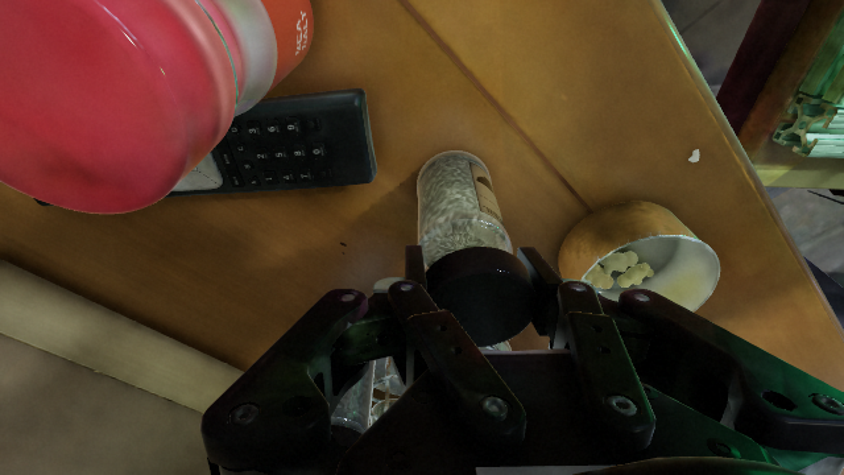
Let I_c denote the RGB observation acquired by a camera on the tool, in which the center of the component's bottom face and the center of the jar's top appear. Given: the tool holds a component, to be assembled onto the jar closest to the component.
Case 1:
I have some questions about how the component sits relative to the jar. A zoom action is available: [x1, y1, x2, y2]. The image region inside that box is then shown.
[380, 140, 590, 350]
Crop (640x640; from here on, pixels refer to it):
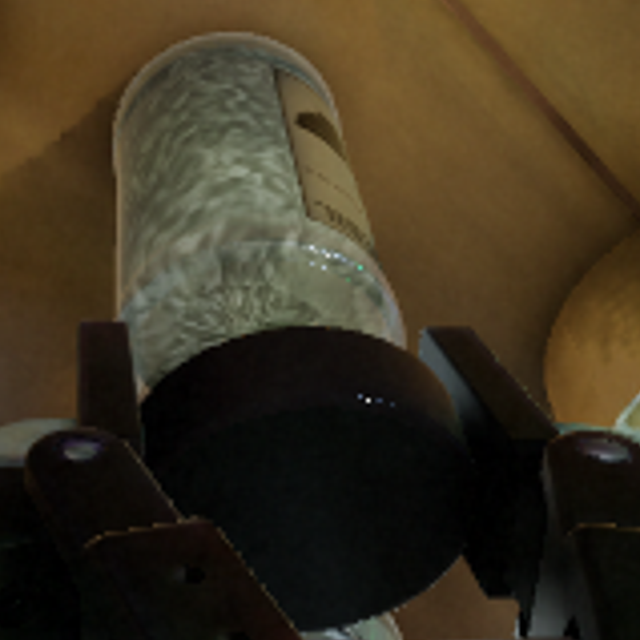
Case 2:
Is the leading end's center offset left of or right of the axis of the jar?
right
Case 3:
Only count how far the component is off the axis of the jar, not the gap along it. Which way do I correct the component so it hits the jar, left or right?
left
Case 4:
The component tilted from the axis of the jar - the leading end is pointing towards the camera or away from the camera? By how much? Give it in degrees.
towards, 1°
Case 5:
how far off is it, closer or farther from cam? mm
closer, 2.5 mm
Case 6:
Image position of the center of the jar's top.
(259, 367)
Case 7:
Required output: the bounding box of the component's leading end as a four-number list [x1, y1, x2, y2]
[122, 325, 457, 564]
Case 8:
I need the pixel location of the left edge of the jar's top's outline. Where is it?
(114, 389)
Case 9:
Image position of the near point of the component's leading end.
(270, 327)
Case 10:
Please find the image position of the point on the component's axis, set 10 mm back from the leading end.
(300, 510)
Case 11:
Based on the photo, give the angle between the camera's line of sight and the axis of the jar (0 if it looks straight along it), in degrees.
40°
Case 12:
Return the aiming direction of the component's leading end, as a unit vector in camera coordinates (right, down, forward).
[-0.03, -0.61, 0.79]
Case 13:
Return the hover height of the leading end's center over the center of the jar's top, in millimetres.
21.6 mm
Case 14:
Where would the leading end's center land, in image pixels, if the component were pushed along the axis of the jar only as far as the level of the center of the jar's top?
(272, 352)
